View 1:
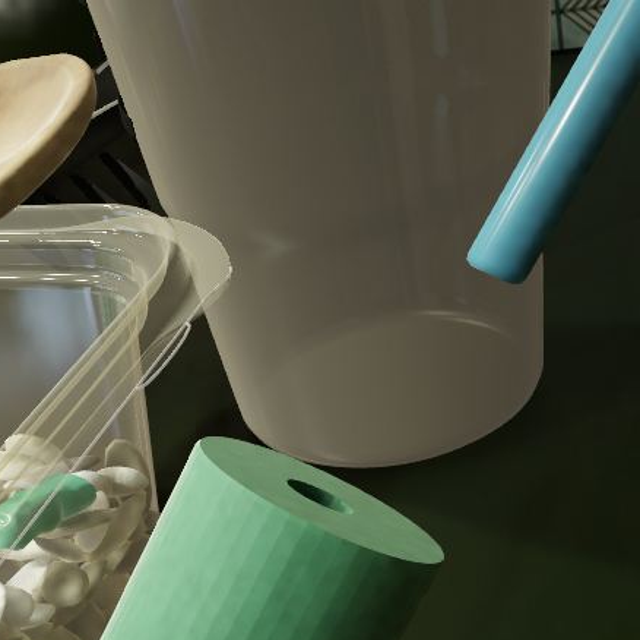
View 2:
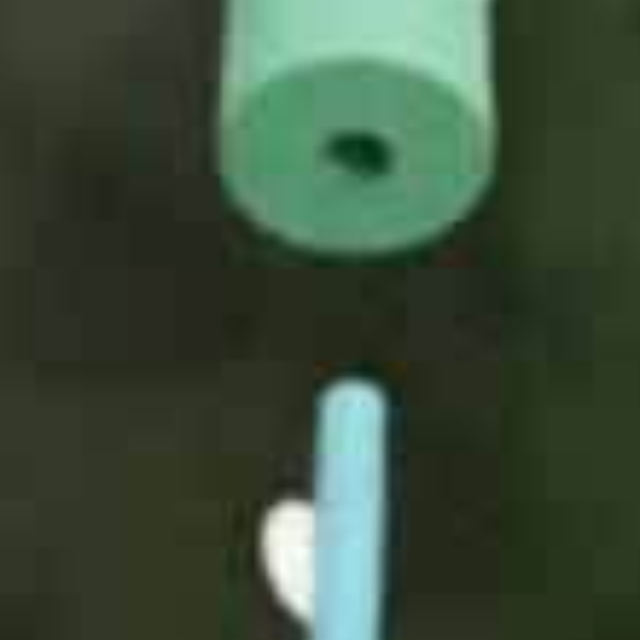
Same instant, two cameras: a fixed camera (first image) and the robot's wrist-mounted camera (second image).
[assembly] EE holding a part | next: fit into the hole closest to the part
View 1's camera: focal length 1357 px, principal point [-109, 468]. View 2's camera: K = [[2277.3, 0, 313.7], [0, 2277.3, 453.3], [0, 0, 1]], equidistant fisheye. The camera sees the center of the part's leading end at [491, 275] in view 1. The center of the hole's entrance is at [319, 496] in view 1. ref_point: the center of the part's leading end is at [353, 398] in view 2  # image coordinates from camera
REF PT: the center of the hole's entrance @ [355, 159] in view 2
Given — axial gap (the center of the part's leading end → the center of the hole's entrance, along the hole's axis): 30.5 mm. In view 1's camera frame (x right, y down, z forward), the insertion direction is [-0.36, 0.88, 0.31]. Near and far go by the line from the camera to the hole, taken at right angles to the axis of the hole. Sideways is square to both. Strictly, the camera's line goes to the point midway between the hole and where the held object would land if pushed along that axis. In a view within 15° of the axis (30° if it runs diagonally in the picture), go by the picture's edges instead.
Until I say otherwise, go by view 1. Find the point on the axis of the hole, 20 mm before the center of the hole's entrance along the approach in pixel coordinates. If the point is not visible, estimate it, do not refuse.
[400, 342]

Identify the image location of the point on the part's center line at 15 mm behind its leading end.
[563, 149]

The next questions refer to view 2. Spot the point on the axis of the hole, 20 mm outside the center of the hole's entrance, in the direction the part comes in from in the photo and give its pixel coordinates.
[354, 287]

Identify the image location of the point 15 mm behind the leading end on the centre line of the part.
[348, 510]

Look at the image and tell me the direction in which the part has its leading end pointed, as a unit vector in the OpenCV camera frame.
[0.04, -0.78, 0.62]

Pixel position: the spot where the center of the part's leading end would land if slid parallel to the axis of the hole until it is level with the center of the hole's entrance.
[355, 198]

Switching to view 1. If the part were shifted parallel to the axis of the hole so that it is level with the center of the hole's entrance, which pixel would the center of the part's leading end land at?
[363, 511]

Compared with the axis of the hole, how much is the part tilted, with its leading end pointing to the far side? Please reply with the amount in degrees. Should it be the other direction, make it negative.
1

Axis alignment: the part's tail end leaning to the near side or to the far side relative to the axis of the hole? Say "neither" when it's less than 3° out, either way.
neither

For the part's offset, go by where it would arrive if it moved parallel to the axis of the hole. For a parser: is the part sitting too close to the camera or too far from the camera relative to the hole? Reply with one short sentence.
It is too far from the camera.

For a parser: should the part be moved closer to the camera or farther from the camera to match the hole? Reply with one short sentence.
It should be moved closer to the camera.

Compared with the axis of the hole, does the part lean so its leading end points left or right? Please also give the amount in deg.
1° left

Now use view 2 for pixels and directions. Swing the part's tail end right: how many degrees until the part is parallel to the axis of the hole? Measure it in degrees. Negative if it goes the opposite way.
1

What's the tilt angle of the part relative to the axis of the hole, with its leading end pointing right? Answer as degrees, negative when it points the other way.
1
